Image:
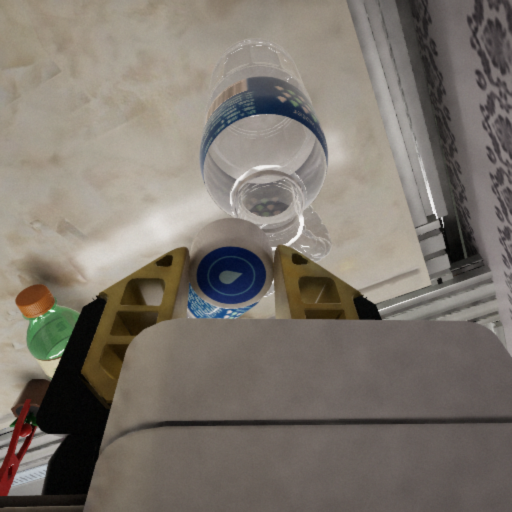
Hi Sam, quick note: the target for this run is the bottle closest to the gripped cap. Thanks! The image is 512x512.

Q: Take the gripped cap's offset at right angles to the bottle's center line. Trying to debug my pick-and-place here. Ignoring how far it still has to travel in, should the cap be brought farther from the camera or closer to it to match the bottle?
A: Closer
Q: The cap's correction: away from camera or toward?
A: Toward the camera.
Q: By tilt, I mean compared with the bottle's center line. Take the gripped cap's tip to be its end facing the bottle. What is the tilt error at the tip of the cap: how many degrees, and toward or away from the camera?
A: 9° away from the camera
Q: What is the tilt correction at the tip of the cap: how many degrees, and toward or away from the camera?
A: 9° toward the camera
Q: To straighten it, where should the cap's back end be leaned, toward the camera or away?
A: It should be leaned away from the camera.
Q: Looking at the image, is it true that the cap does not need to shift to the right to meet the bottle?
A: No
